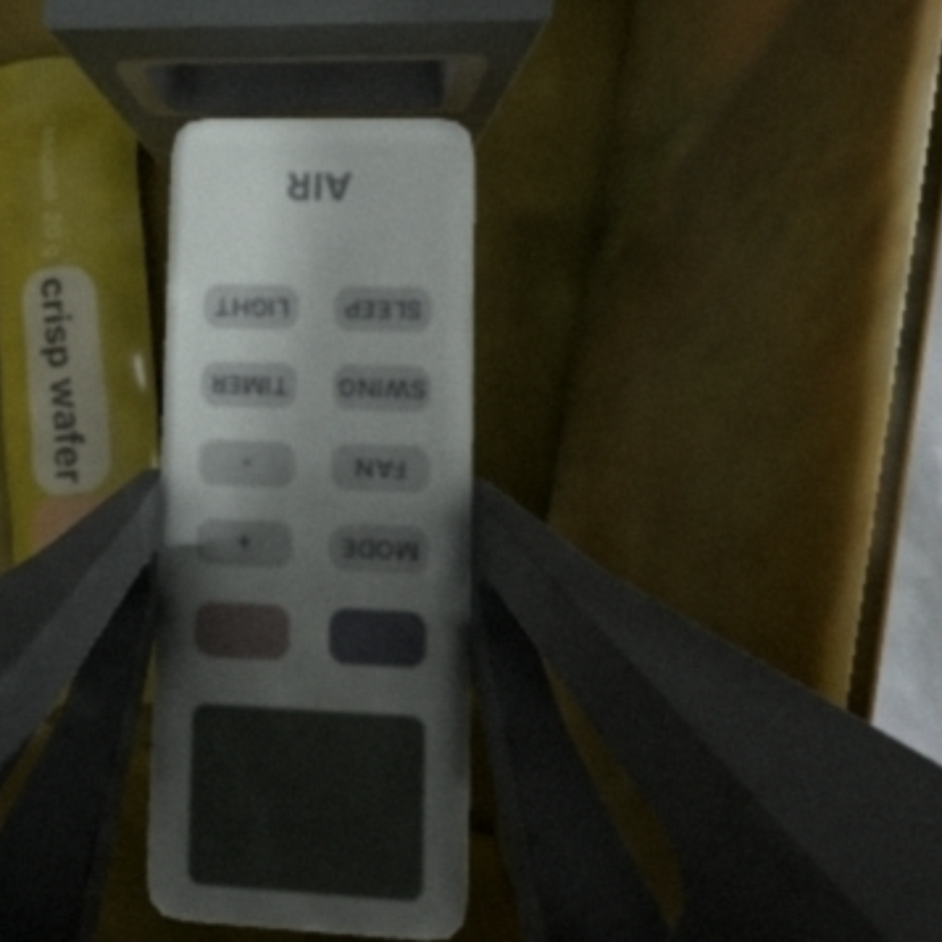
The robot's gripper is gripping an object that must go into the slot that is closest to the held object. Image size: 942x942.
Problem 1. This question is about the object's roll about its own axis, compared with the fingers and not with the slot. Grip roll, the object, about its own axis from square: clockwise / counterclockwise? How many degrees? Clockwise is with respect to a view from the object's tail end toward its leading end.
Counterclockwise, 3°
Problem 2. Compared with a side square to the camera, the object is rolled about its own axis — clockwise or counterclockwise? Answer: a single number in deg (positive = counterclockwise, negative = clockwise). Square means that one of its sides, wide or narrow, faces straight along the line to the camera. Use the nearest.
1
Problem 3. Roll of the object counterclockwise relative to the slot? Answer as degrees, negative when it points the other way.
-1
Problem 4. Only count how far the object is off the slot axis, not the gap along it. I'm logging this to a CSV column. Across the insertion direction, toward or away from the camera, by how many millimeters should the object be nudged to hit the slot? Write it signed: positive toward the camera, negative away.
-2.8
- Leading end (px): (322, 131)
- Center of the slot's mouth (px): (300, 88)
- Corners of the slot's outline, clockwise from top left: (139, 64), (461, 59), (441, 110), (169, 112)
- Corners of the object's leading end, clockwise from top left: (180, 113), (466, 112), (447, 147), (200, 147)
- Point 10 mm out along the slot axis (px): (299, 146)
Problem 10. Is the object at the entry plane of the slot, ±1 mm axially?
No
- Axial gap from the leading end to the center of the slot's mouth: 8.3 mm
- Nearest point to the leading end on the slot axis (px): (299, 137)
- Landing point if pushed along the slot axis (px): (322, 82)
